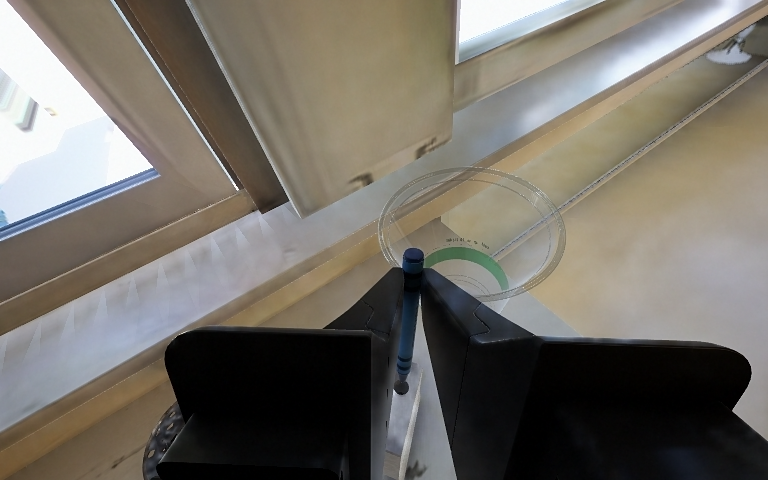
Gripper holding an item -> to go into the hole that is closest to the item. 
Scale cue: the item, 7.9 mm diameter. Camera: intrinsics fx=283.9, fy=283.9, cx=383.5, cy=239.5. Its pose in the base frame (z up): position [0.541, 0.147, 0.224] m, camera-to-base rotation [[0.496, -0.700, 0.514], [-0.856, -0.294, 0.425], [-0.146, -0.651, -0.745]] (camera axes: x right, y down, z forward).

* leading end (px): (402, 379)
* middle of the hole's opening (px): (401, 387)
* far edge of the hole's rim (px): (401, 379)
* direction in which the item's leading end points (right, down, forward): [-0.01, 0.82, 0.57]
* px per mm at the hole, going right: 1.8
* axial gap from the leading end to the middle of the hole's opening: 11.6 mm
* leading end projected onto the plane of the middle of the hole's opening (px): (401, 391)

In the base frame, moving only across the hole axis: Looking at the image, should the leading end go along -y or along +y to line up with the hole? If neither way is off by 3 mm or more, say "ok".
ok

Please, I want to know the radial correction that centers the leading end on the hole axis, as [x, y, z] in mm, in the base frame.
[2.1, 1.3, -0.7]

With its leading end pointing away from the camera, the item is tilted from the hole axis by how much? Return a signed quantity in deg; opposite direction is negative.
1

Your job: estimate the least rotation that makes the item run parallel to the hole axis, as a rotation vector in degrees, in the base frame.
[-1, 1, 0]

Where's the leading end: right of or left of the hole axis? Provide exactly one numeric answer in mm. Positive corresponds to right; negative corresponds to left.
0.3

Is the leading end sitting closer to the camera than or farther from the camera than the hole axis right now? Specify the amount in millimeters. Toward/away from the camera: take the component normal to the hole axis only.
closer, 2.5 mm

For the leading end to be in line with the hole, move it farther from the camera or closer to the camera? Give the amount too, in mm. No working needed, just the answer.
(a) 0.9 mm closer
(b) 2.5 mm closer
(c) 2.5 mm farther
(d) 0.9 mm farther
c
